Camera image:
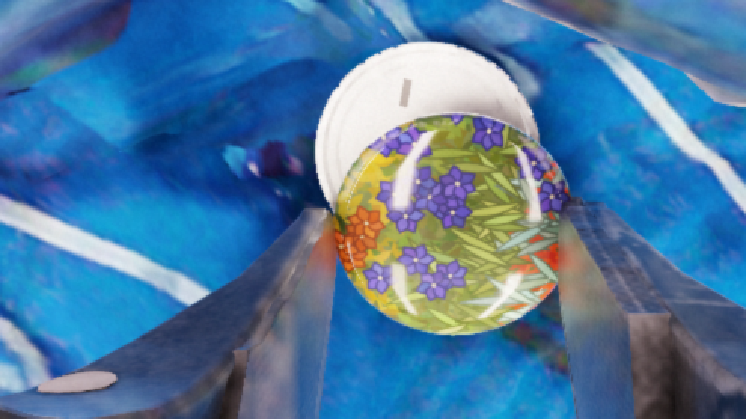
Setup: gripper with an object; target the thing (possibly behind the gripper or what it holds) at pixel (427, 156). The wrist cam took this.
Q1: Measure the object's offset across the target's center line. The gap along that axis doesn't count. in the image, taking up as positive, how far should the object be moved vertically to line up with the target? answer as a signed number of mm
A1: +11.9 mm
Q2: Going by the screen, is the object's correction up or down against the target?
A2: The correction is up on the screen.
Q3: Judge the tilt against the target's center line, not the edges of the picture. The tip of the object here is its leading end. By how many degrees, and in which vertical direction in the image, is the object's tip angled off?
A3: 9.3° up
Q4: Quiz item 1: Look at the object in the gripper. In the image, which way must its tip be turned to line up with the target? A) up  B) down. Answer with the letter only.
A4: B
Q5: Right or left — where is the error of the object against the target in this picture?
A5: Right
